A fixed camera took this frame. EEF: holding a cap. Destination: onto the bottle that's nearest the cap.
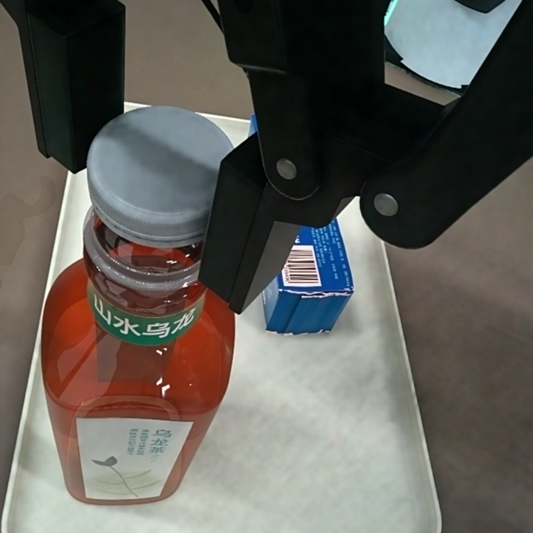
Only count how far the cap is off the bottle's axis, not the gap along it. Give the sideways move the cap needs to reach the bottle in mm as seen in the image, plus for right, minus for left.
-1.3 mm

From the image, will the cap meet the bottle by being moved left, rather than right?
Yes

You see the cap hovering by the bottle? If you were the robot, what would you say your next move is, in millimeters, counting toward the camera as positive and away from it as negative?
+1.7 mm

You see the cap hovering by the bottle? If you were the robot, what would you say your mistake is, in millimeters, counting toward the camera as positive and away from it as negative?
-1.7 mm

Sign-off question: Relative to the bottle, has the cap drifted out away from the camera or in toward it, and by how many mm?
Out away from the camera, 1.7 mm

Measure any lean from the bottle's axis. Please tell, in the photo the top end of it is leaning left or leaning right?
left

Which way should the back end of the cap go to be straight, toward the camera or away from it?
Away from the camera, by 5°.

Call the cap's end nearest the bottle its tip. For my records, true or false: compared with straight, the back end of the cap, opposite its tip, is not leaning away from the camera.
True
